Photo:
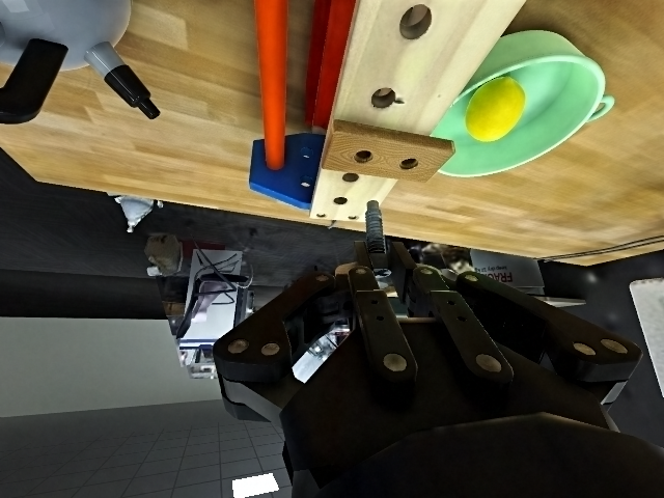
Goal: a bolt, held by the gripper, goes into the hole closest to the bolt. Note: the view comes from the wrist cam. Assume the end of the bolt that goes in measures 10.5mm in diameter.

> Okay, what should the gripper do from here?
Tilt the bolt's back end 5° to the far side, pivoting on its leading end. Move the bolt 4.2 mm left and 8.4 mm to the near side. Then push it straight in.
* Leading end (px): (372, 203)
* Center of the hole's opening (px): (363, 157)
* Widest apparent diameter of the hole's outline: 19 px
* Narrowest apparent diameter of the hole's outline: 12 px
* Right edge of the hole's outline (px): (372, 156)
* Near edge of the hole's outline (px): (362, 151)
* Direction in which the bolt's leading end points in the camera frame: [0.00, -0.91, 0.42]
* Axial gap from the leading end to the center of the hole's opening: 33.1 mm
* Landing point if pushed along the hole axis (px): (369, 164)
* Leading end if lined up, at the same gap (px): (366, 197)
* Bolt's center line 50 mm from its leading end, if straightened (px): (377, 272)
